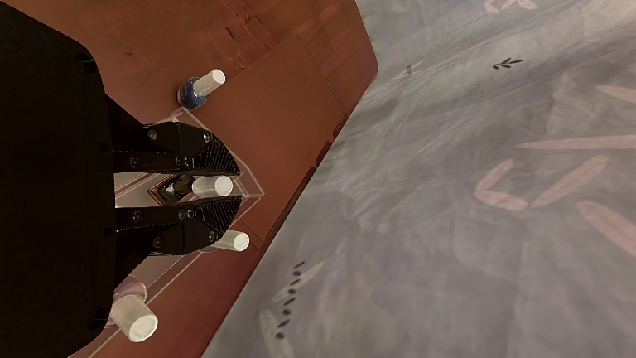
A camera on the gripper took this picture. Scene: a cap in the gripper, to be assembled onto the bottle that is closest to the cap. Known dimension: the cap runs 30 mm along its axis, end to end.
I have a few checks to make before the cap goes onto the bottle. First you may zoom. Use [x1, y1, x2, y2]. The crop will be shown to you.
[160, 140, 260, 240]
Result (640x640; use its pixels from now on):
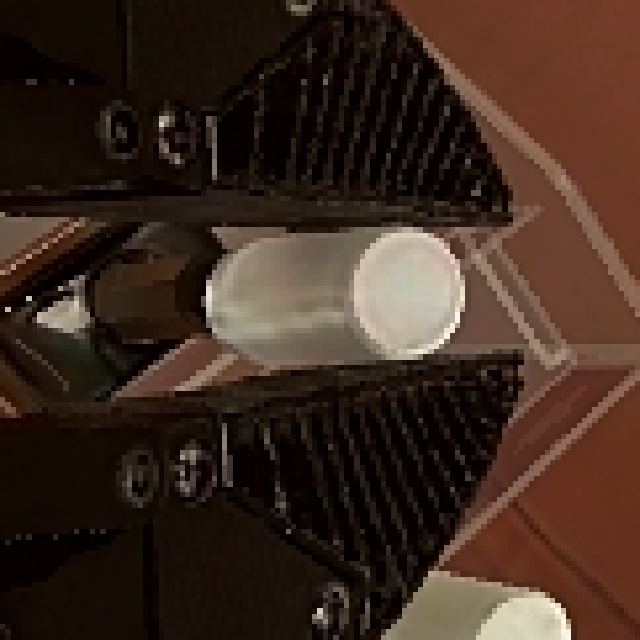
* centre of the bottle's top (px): (218, 292)
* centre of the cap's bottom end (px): (269, 302)
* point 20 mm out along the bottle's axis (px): (284, 286)
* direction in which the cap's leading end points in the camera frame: [-0.83, 0.06, 0.56]
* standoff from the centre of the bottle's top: 23 mm
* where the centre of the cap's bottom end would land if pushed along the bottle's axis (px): (193, 308)
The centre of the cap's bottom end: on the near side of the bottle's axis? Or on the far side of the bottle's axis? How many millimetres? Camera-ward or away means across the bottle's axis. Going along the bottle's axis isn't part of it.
near side, 3 mm
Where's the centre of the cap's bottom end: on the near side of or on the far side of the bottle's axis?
near side
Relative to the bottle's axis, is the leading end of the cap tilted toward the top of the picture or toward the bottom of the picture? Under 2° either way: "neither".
neither
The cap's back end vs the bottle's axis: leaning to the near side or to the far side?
far side
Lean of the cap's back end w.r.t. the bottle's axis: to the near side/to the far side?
far side
